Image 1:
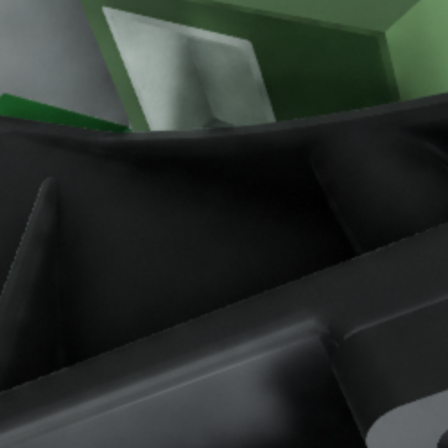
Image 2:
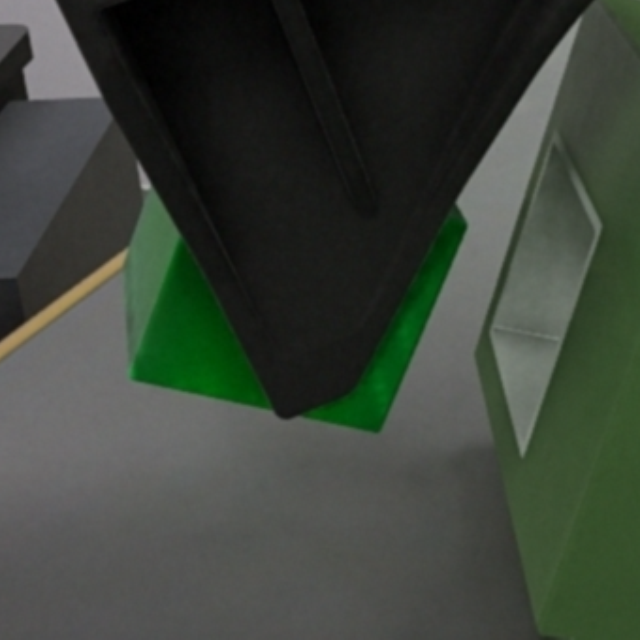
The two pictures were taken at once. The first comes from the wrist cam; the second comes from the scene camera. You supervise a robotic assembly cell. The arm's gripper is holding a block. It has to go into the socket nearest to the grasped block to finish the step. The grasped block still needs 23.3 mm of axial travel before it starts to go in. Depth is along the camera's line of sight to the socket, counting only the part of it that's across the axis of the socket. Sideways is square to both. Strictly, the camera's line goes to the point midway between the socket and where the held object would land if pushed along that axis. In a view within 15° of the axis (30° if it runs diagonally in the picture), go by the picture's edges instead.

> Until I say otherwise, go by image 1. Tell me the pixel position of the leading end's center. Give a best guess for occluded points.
[106, 179]

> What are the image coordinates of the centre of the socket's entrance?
[199, 112]

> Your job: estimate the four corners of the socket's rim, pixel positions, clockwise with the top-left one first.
[109, 15], [245, 48], [300, 222], [166, 158]

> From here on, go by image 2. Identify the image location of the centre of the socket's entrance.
[539, 285]

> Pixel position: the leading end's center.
[400, 277]

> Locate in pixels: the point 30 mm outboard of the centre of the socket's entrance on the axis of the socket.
[365, 248]

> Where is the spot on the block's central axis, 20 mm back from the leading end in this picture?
[283, 245]

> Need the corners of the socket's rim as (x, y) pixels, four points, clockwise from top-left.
[553, 140], [596, 232], [523, 443], [493, 328]

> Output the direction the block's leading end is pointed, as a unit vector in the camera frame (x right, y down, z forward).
[0.87, 0.26, 0.43]

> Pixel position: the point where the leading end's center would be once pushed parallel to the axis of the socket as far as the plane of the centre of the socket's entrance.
[534, 304]

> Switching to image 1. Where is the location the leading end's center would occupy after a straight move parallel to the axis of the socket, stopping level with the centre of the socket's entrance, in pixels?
[188, 111]

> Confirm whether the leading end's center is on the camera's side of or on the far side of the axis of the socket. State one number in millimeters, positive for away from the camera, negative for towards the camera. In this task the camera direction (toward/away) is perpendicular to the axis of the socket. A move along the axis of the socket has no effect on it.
3.2

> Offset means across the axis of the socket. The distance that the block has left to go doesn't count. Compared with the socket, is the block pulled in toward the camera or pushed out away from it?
Pushed out

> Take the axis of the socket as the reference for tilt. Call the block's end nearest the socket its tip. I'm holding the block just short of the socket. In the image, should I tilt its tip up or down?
Down

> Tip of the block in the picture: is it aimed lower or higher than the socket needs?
higher

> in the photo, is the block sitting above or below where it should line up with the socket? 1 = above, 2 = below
1

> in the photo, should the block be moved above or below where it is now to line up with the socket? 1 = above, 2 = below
2

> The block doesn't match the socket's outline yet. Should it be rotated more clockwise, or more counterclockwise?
It should be rotated more clockwise.

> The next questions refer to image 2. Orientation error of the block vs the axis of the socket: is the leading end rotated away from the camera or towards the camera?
Away

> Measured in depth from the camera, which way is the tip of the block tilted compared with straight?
Away from the camera
